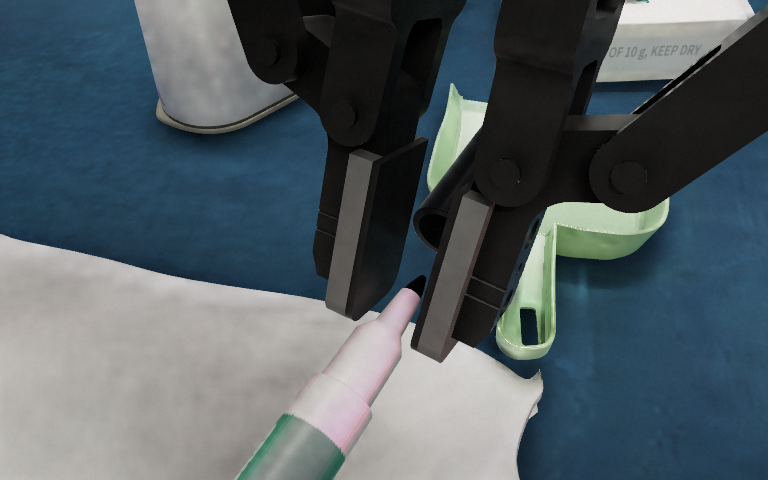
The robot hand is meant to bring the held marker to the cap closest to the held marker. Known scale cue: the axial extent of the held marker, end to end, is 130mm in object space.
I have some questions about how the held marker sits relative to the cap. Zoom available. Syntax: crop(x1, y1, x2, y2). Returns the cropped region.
crop(320, 190, 520, 390)
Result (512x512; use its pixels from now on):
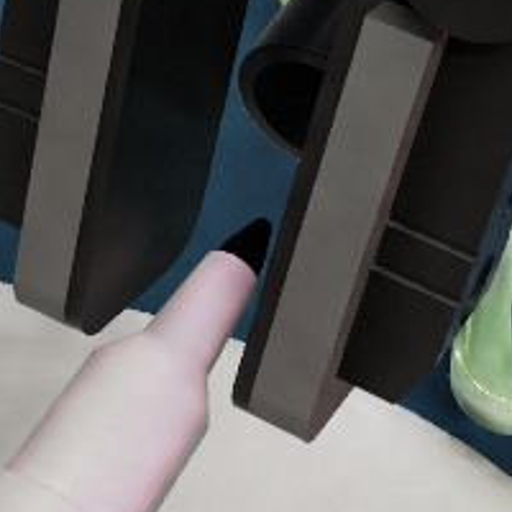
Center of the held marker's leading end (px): [264, 223]
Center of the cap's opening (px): [314, 113]
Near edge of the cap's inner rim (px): [337, 78]
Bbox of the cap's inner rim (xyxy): [252, 61, 378, 163]
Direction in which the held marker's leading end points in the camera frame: [0.51, -0.67, 0.54]
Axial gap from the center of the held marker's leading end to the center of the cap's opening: 8.8 mm
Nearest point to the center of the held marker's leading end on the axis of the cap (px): [268, 182]
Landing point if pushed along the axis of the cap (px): [309, 155]
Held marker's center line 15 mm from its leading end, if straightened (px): [181, 351]
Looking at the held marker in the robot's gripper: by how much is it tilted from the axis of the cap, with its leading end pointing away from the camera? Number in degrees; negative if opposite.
1
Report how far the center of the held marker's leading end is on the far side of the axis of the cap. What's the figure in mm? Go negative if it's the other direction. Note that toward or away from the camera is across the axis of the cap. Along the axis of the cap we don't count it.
6.0
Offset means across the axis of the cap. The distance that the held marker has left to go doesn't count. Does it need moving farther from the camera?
No.
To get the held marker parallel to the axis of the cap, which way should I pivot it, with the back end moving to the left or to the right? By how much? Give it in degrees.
Right, 1 deg
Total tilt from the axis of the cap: 1 deg
